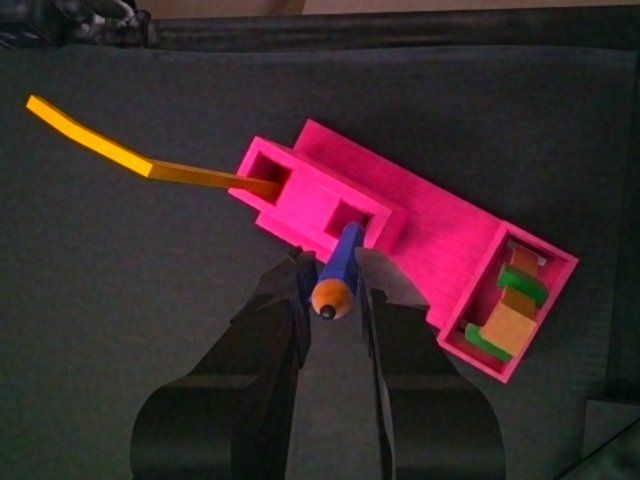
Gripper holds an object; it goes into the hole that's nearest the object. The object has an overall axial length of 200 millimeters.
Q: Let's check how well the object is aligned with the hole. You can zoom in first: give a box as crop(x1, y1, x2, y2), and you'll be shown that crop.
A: crop(310, 170, 420, 280)
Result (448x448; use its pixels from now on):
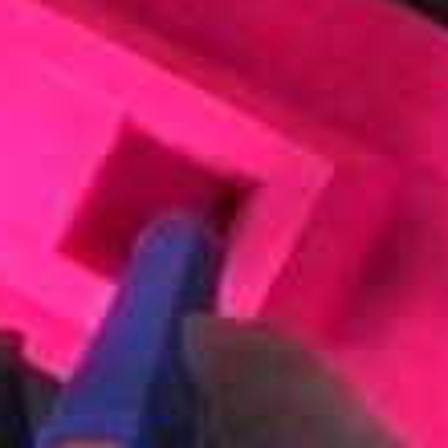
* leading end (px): (181, 250)
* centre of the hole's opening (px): (157, 217)
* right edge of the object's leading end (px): (223, 249)
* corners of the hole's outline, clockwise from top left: (127, 111), (262, 186), (188, 324), (54, 249)
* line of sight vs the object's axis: 5°
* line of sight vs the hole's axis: 12°
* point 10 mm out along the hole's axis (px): (141, 218)
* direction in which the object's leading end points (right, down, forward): [0.08, -0.10, 0.99]
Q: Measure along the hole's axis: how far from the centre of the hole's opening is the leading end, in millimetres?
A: Can't tell exactly from nearly end-on: about 0 to 13 mm. A side view would settle it.
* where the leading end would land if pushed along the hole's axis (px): (188, 249)
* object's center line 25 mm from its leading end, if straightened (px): (139, 253)
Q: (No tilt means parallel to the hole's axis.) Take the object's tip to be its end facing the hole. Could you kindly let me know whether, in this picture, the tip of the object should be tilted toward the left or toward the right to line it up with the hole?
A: The tip should be tilted toward the right.
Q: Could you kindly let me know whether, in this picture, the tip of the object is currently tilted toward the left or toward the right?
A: The tip is tilted toward the left.
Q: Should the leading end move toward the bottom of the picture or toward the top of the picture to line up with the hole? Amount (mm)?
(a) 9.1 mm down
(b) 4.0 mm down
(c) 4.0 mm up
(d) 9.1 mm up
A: c
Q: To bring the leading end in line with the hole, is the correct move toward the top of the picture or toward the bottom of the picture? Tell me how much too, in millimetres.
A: 4.0 mm up
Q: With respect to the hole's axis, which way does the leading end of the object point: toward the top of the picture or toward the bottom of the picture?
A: up
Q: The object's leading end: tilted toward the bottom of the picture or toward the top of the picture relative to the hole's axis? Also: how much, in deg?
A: 4° up
